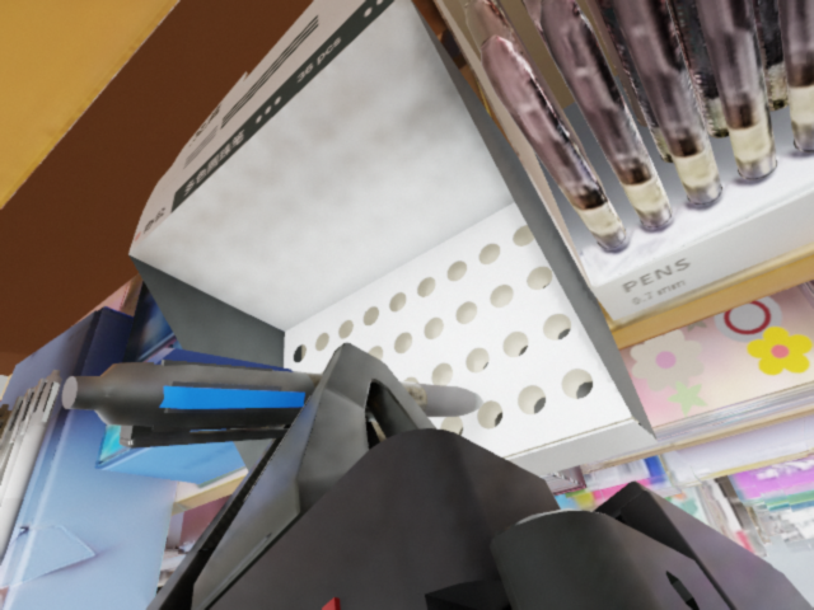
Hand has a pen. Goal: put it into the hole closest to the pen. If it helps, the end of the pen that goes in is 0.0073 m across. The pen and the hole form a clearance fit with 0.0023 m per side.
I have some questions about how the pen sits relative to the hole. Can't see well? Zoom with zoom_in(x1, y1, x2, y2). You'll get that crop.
zoom_in(430, 340, 560, 470)
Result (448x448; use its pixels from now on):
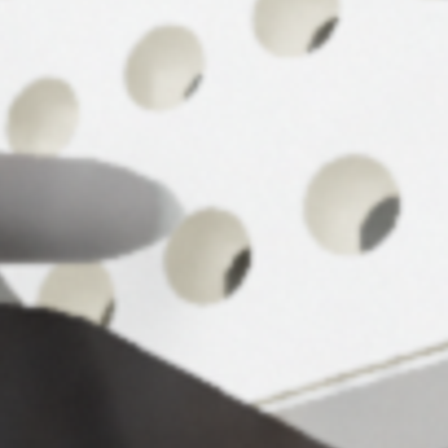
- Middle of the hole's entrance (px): x=206, y=256
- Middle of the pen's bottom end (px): x=176, y=212
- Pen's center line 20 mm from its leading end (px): x=95, y=210
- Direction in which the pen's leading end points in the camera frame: [0.55, 0.18, 0.82]
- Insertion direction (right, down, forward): [0.59, 0.40, 0.70]
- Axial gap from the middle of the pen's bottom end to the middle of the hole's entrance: 11.7 mm
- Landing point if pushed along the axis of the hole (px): x=222, y=237
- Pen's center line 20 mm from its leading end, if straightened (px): x=86, y=163
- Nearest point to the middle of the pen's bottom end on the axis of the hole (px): x=159, y=231
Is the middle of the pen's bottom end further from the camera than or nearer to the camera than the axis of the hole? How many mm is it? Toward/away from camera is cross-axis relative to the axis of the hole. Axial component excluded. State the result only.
Nearer, 0.9 mm
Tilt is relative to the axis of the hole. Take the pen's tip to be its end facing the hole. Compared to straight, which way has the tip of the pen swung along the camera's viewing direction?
Away from the camera
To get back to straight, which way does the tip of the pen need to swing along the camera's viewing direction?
Toward the camera
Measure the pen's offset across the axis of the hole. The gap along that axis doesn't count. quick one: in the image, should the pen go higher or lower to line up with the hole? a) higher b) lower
b
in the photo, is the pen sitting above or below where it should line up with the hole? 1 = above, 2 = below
1
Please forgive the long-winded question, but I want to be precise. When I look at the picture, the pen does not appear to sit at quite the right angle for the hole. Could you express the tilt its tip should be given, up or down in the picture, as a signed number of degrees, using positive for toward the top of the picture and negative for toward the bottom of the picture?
-11°
